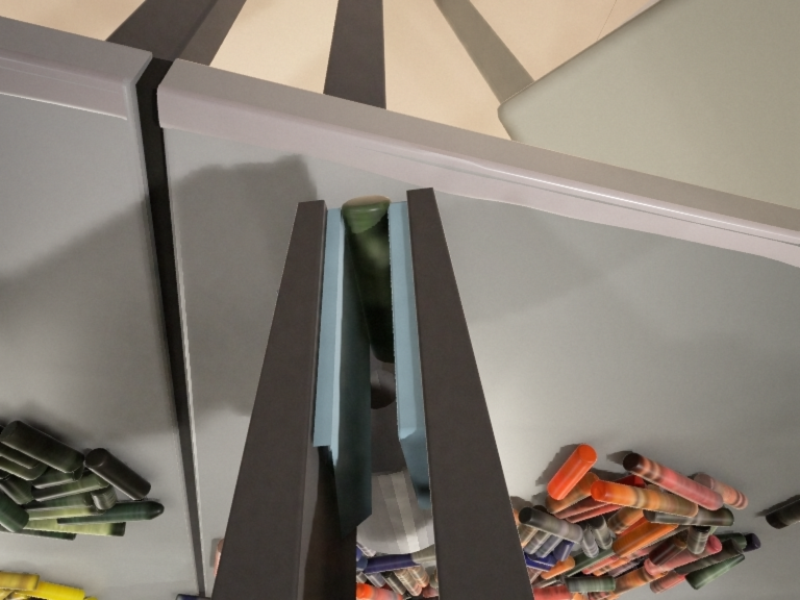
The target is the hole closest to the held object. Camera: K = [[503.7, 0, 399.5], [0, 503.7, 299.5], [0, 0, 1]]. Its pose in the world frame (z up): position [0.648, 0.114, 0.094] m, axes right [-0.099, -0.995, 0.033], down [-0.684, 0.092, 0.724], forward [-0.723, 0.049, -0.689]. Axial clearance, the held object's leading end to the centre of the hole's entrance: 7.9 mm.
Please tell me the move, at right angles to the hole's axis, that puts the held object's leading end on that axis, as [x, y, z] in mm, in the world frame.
[0.0, 4.5, 2.4]
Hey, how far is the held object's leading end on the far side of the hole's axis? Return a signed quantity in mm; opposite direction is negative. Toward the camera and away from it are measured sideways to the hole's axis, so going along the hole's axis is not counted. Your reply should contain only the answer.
1.7
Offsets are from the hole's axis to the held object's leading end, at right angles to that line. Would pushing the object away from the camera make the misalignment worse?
Yes
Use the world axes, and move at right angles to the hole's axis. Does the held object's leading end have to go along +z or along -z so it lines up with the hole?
+z
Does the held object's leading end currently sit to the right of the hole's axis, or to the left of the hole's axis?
right
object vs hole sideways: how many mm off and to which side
4.8 mm, right
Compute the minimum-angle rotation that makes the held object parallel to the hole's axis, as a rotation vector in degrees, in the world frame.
[0, -8, -1]
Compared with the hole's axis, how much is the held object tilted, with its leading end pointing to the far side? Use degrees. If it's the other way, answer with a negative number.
-8
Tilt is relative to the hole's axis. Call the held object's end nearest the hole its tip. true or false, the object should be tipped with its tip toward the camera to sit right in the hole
false
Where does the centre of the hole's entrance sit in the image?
[376, 388]
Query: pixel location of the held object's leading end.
[393, 354]
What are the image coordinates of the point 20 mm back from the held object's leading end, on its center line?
[379, 271]
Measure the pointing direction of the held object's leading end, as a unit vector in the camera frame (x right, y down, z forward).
[0.12, 0.77, 0.62]
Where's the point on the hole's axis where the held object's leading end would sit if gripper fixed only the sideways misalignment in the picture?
[371, 366]
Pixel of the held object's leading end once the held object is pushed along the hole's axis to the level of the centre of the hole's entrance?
[397, 377]
